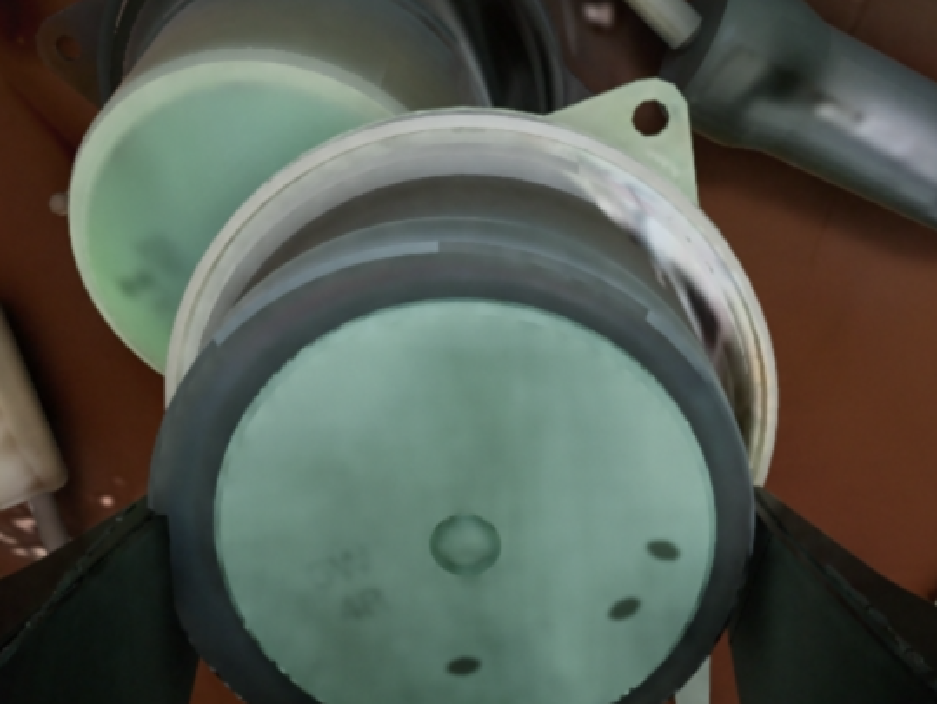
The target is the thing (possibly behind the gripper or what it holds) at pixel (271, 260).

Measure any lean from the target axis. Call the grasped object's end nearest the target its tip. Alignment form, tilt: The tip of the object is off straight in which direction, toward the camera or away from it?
The tip is off straight by 13° away from the camera.

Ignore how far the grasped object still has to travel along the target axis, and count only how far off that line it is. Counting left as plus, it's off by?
-30.2 mm

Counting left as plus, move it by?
30.2 mm

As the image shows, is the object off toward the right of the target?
Yes

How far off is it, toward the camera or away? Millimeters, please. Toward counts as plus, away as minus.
-1.8 mm

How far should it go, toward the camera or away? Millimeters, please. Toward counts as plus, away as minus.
+1.8 mm

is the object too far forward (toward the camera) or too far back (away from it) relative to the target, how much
too far back, 1.8 mm
